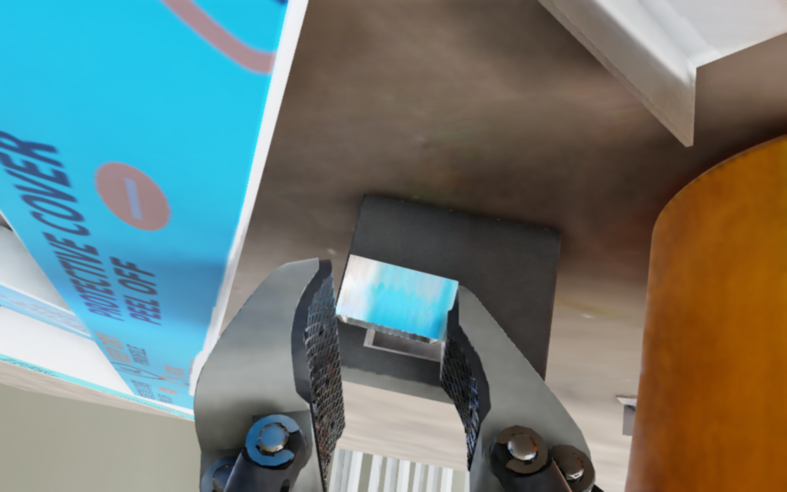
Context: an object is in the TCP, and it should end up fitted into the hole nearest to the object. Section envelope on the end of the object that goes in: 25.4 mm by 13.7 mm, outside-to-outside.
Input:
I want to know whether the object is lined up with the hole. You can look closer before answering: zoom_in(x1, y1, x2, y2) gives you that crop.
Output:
zoom_in(230, 160, 510, 440)
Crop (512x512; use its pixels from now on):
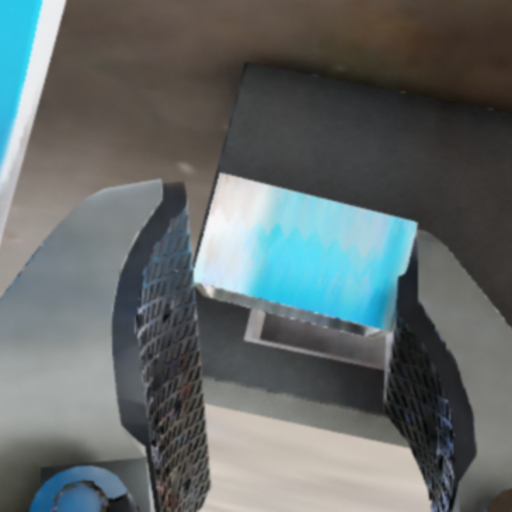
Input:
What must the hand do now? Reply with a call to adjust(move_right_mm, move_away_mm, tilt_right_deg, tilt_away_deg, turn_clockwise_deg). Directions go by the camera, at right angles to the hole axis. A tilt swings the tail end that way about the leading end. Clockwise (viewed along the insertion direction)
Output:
adjust(7.2, -0.2, -2, 12, -2)
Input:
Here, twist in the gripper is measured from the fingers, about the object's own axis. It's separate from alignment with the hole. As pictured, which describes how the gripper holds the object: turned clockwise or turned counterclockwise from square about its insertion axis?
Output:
It's held turned clockwise from square.
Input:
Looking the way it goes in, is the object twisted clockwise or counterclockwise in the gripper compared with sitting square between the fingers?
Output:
It's twisted clockwise in the gripper.
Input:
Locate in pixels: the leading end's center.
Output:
(299, 271)
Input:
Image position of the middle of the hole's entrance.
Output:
(344, 310)
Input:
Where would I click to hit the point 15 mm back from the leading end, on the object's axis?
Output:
(301, 260)
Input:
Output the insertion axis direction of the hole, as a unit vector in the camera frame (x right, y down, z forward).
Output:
[-0.01, 0.40, 0.92]
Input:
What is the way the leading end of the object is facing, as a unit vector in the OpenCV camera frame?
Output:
[-0.01, 0.19, 0.98]
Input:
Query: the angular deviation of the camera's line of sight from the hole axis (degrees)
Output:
16
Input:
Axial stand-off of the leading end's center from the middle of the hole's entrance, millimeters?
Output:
17.2 mm
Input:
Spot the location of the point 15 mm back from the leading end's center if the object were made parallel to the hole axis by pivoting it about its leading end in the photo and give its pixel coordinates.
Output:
(300, 236)
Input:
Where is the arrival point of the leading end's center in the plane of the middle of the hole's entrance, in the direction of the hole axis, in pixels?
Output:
(298, 304)
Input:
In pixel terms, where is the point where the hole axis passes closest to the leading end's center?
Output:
(349, 277)
